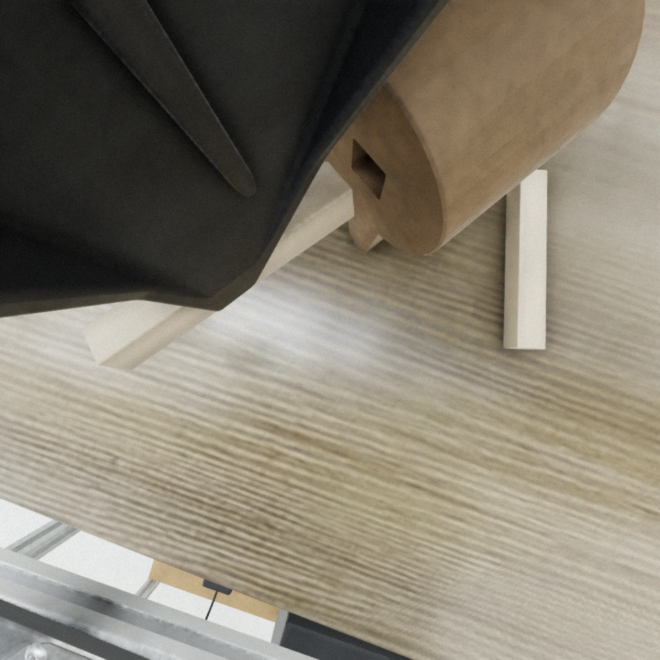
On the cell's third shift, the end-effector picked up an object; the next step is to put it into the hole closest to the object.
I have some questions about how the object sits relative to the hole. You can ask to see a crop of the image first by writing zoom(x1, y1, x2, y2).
zoom(280, 110, 420, 250)
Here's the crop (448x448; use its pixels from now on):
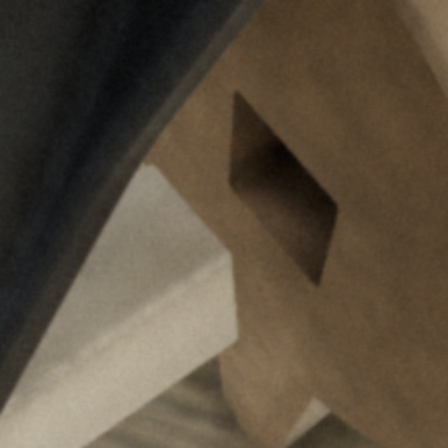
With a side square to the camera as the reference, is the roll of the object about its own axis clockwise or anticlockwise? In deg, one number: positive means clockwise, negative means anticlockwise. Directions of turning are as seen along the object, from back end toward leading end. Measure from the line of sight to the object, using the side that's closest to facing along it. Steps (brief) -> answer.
Across its leading end, its midline runs from (160, 210) to (236, 300)
Square to the camera, that would run from (162, 190) to (232, 315)
So it's rolled about 34° anticlockwise
Answer: -34
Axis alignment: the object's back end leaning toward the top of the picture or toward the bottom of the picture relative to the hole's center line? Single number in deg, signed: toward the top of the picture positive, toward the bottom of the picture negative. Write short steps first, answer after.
Leading end at (197, 254)
10 mm back along its center line: (90, 328)
If it were straight, that would be at (96, 336)
The difference has a component of 9.6 px toward the top of the picture
At about 13.87 px/mm, that's 9.6 / 13.87 = 0.7 mm
Its back end leans asin(0.7 / 10) = 4° that way, so its leading end points toward the bottom of the picture
Answer: 4
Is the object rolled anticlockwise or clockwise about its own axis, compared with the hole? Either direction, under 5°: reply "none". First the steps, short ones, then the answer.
Across its leading end, its midline runs from (160, 210) to (236, 300)
Matched to the hole, that would run from (159, 202) to (236, 307)
So it's rolled about 11° anticlockwise
Answer: Anticlockwise
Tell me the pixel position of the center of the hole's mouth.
(279, 195)
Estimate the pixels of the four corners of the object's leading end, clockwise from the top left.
(151, 158), (233, 253), (240, 341), (168, 255)
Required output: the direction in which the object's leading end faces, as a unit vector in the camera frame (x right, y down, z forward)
[0.82, -0.58, 0.03]
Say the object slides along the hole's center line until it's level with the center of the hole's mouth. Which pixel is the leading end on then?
(274, 193)
